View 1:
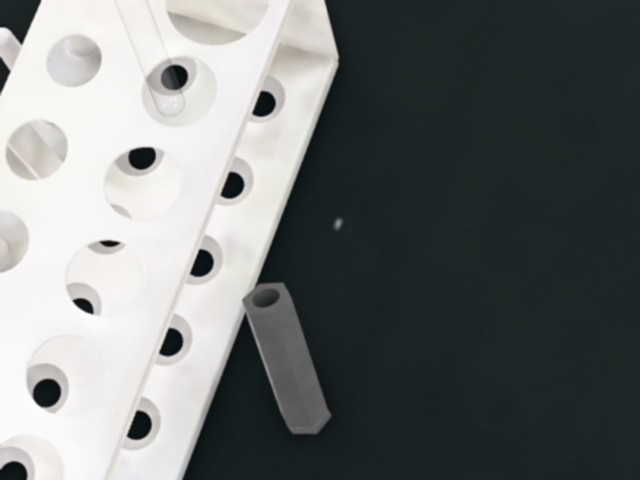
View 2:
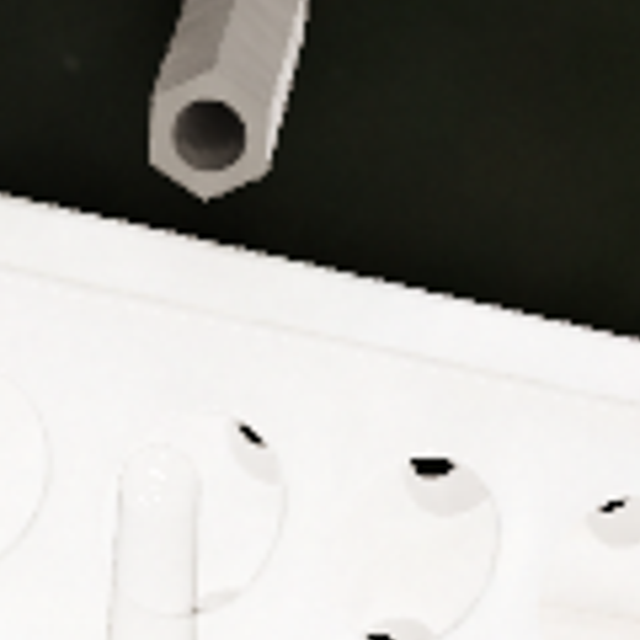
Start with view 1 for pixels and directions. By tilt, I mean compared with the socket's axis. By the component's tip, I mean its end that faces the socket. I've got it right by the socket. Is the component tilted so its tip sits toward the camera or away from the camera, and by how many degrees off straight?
Tip away from the camera, 5.8°
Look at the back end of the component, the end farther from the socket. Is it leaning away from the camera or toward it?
Toward it
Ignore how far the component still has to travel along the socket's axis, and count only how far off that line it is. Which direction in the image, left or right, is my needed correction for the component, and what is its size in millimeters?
Right, 7 mm
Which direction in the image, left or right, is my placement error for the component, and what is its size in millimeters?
Left, 7 mm
